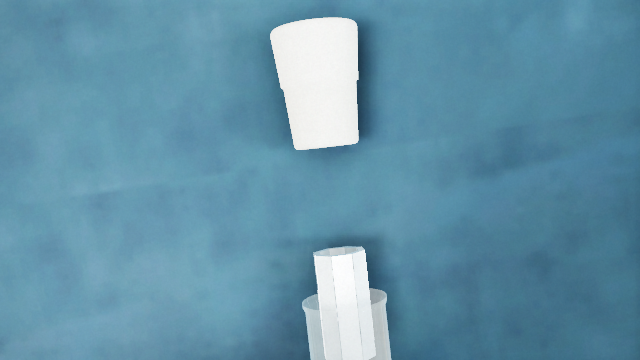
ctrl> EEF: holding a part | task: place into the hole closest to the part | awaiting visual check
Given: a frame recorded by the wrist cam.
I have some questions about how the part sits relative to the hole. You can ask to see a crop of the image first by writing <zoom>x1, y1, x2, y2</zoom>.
<zoom>160, 50, 470, 360</zoom>
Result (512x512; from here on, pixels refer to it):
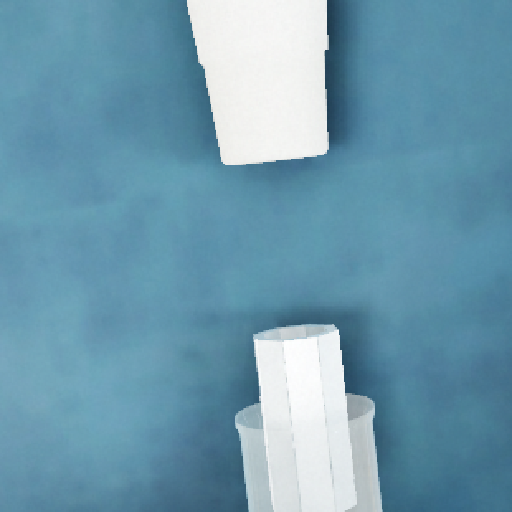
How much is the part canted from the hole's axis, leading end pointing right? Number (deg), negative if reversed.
0.2
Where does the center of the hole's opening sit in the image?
[275, 159]
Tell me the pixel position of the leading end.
[295, 332]
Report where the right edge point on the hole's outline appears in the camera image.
[322, 154]
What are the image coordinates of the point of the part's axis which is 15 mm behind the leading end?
[306, 438]
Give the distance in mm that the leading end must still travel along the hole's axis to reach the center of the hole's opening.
24.2 mm
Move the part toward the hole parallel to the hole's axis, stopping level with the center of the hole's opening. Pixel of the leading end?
[275, 159]
